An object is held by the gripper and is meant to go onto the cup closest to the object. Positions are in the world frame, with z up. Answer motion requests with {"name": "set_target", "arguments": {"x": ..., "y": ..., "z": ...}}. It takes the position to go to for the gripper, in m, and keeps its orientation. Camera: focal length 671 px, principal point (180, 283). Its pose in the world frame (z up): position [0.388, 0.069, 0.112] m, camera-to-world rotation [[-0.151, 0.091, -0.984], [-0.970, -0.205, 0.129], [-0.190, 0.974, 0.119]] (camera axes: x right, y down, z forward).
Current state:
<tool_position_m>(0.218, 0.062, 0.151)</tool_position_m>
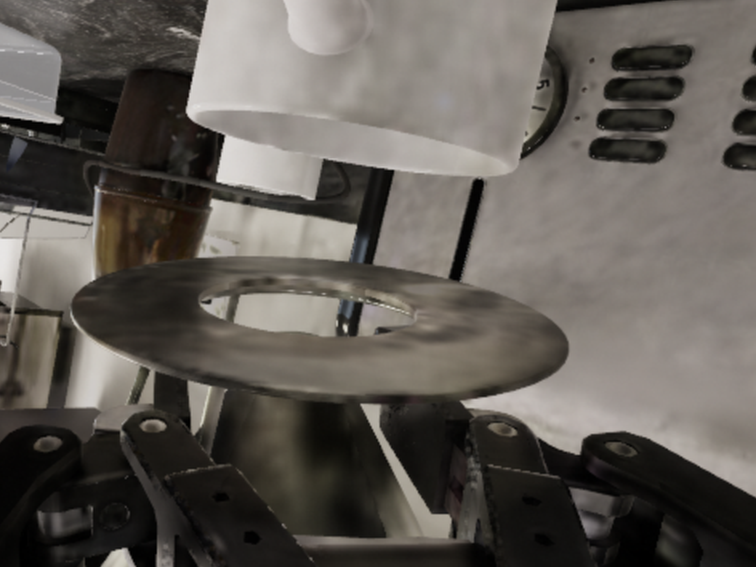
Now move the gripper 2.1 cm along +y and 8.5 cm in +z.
{"name": "set_target", "arguments": {"x": 0.218, "y": 0.083, "z": 0.236}}
